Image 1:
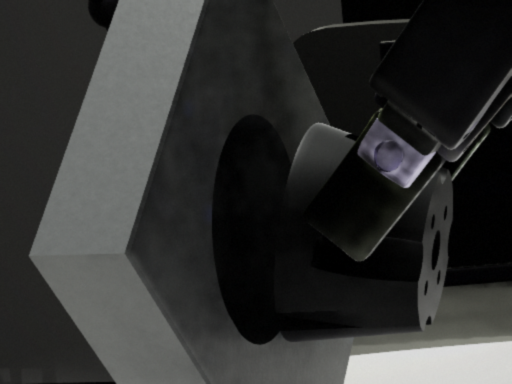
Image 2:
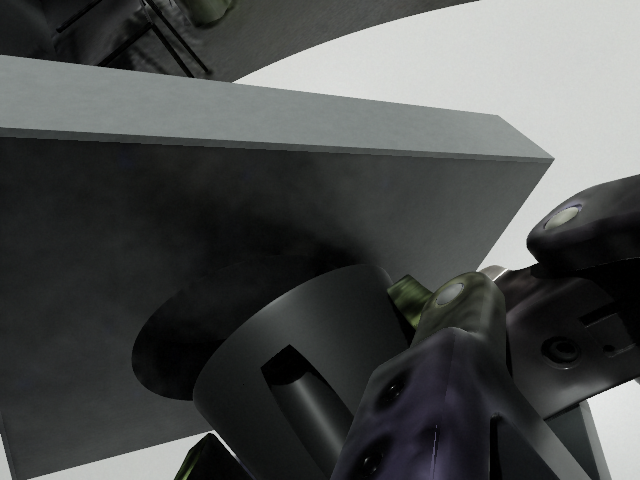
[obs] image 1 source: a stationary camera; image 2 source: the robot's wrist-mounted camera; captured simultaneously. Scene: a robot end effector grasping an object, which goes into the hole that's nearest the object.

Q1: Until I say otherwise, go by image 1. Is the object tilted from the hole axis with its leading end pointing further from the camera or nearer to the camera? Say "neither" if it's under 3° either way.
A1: Nearer

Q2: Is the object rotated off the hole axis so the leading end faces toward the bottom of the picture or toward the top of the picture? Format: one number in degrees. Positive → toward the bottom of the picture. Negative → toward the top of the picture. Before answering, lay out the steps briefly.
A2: Leading end at (305, 232)
30 mm back along its center line: (408, 246)
If it were straight, that would be at (406, 229)
The difference has a component of 17.3 px toward the bottom of the picture
At about 3.58 px/mm, that's 17.3 / 3.58 = 4.8 mm
Its tail end leans asin(4.8 / 30) = 9° that way, so its leading end points toward the top of the picture
=> -9

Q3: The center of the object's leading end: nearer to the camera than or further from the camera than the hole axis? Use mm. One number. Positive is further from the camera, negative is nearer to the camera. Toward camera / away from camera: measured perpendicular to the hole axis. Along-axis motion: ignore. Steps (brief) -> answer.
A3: Image 1: leading end at (305, 232), hole at (258, 229)
Image 2: leading end at (299, 343), hole at (251, 335)
Let g be the gap along the axis, d the offset away from image 1's camera, and s the offset downward in image 1
s ≈ 1.3 mm
In image 1 it looks 13.3 mm out along the axis: 0.92 g + 0.38 d = 13.3
In image 2 it looks 11.6 mm across the axis (right is positive): 0.97 d + 0.25 s = 11.6
Solving: g = 9.7 mm, d = 11.6 mm
=> +11.6
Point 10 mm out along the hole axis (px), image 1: (291, 228)
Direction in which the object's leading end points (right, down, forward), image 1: [-0.96, -0.13, 0.27]
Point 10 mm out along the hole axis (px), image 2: (262, 364)
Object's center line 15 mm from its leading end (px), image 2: (329, 389)
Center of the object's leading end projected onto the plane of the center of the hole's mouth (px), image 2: (287, 317)
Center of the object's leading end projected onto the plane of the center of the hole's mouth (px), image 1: (274, 233)
